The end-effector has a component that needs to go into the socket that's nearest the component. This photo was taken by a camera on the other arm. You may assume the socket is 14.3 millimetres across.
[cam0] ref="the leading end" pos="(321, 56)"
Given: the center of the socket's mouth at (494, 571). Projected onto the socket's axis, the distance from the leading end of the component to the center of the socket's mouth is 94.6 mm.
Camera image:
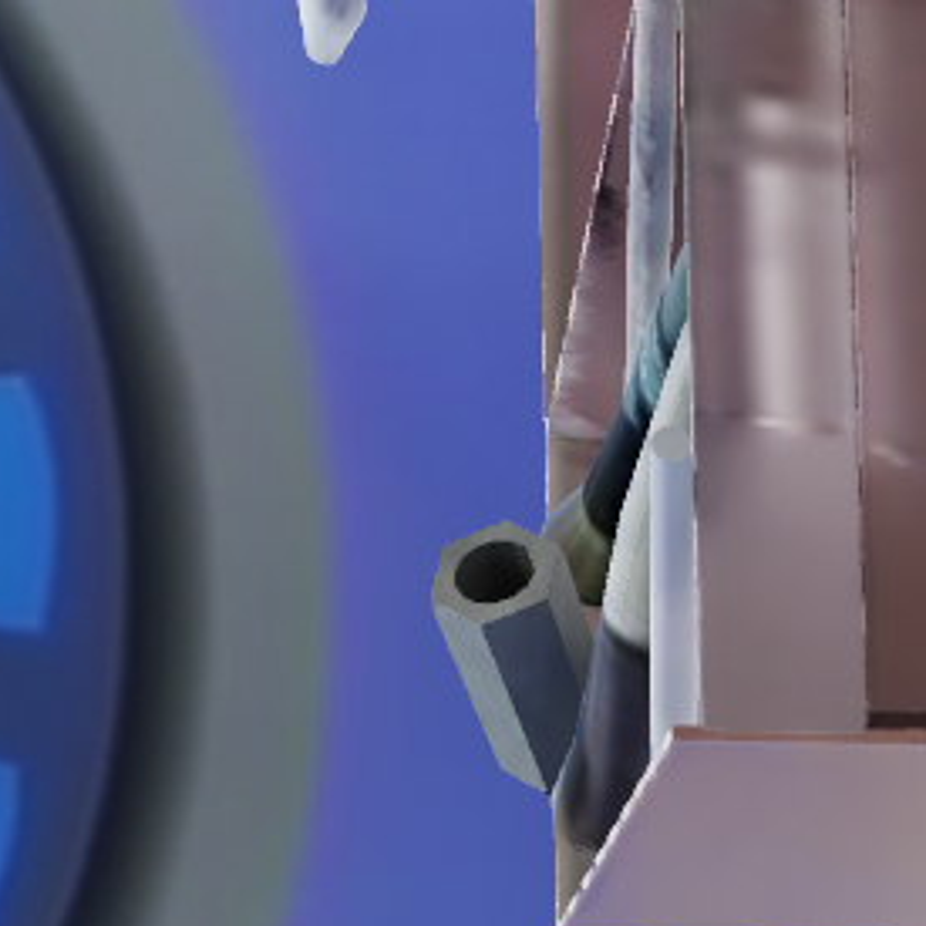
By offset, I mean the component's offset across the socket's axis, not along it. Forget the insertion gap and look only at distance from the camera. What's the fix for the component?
Move it toward the camera.
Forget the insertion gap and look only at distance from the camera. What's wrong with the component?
Too far from the camera.
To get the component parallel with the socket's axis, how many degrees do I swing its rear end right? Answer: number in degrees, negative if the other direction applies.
-27.9
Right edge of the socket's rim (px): (534, 557)
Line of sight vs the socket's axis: 45.9 degrees
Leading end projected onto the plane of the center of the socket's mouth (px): (508, 559)
